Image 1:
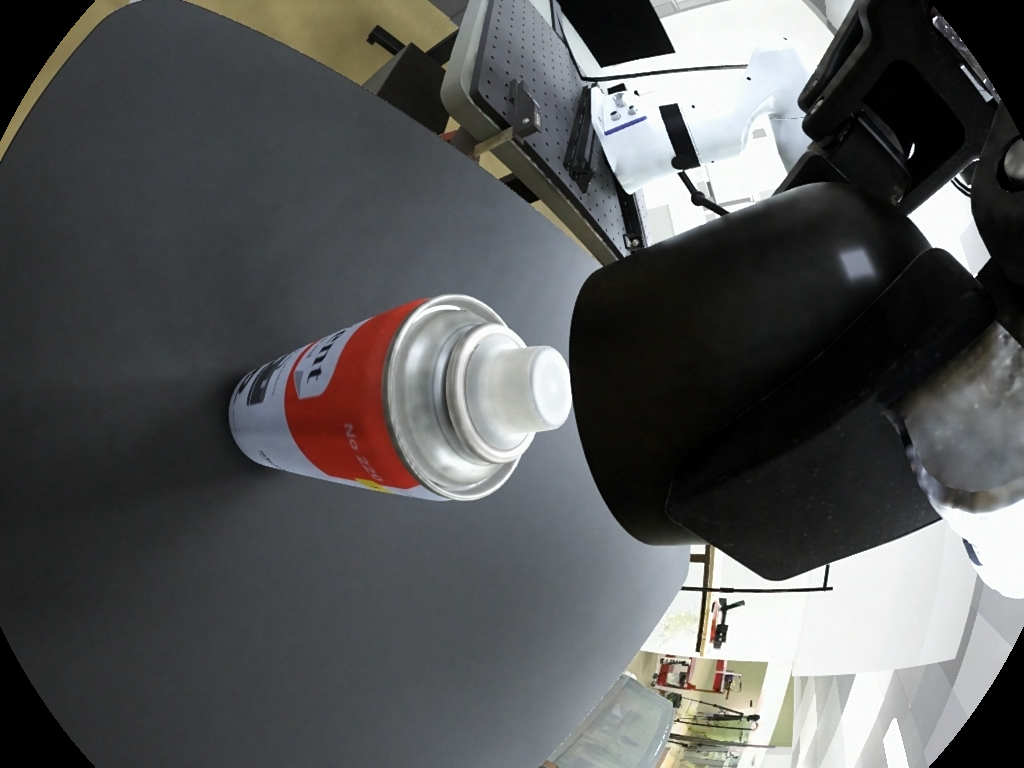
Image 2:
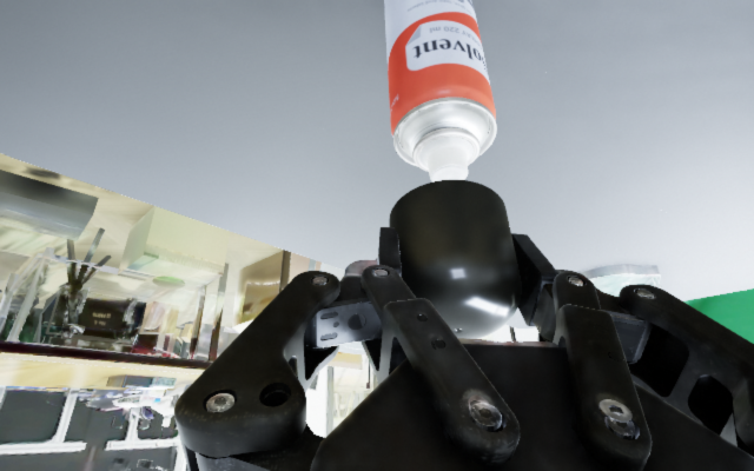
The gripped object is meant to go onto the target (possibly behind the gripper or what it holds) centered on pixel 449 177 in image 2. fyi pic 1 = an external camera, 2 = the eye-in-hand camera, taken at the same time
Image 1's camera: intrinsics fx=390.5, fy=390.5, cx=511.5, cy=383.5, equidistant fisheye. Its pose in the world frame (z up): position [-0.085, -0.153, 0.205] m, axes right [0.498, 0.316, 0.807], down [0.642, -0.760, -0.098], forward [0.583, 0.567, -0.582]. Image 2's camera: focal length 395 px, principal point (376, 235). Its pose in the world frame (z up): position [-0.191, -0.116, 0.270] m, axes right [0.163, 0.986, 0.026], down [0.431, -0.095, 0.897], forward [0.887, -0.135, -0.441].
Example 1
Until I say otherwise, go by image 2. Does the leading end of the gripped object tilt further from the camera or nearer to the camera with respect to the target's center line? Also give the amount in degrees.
further, 12°
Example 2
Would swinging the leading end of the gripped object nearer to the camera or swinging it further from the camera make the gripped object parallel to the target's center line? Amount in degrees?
nearer, 12°
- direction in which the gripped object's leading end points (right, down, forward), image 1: [-0.68, 0.21, 0.70]
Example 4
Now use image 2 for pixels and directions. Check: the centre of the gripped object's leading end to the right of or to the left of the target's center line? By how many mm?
left, 3.5 mm
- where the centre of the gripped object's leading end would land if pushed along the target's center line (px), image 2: (442, 181)
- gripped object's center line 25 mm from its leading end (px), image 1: (788, 369)
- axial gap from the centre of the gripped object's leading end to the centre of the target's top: 21.3 mm
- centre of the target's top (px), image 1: (554, 387)
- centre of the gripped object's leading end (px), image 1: (656, 400)
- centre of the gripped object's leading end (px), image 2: (446, 220)
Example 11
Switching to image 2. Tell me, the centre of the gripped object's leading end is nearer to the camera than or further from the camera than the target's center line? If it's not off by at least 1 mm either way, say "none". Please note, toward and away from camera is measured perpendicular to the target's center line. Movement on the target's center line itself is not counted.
further
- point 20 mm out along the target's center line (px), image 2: (453, 214)
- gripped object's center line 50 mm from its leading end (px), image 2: (457, 322)
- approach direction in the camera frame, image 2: [-0.03, -0.90, 0.44]
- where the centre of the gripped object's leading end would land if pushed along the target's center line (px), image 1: (556, 408)
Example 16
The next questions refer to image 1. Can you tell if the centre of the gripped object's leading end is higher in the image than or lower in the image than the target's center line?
lower
